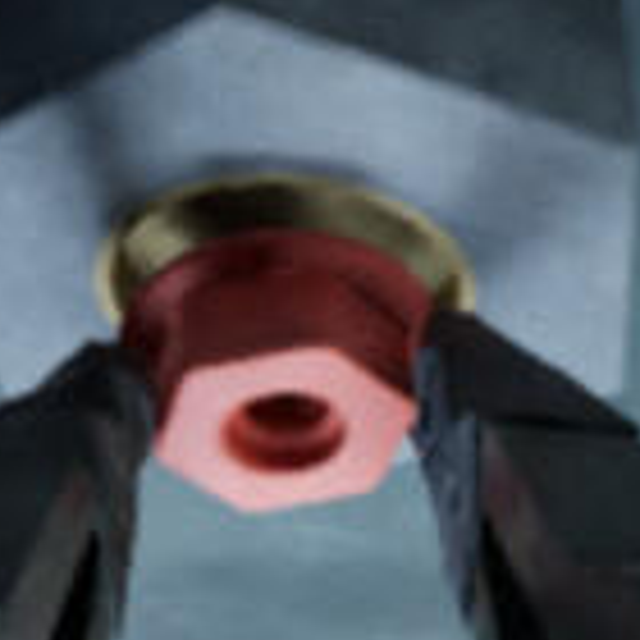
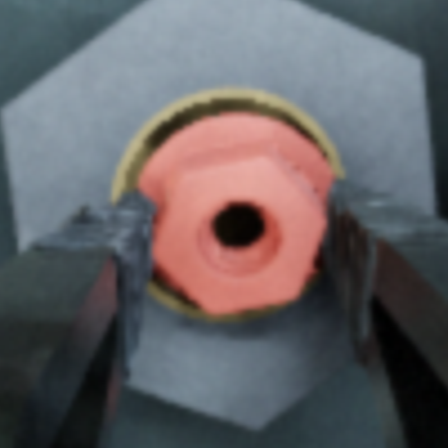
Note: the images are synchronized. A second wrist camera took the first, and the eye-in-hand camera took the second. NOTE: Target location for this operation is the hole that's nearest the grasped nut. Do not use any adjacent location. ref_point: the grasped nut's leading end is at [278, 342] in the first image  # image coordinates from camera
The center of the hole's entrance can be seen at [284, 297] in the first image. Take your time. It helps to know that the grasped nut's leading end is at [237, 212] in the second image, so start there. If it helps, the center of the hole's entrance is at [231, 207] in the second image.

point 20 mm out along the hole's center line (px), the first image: [272, 456]
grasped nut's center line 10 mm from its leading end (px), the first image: [283, 414]
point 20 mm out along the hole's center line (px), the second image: [248, 230]
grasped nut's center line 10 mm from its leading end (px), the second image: [238, 233]
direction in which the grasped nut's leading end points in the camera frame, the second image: [0.01, -0.16, 0.99]
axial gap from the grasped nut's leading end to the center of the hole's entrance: 5.8 mm
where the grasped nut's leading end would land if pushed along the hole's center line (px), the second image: [232, 206]
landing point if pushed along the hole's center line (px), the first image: [282, 297]
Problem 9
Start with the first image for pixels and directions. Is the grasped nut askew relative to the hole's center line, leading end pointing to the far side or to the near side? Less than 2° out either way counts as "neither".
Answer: far side
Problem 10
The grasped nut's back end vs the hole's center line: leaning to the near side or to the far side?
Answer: near side
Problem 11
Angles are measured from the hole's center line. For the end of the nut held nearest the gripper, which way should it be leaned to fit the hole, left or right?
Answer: left
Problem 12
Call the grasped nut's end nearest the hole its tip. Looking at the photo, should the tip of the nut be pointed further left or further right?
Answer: It should be pointed further right.
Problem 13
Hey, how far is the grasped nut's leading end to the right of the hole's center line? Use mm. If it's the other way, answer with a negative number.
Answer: -0.2
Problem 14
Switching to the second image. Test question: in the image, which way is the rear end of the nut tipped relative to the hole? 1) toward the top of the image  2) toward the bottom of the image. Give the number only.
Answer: 2
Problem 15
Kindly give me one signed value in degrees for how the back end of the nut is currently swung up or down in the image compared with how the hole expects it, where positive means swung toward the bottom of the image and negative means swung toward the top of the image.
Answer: +8.9°
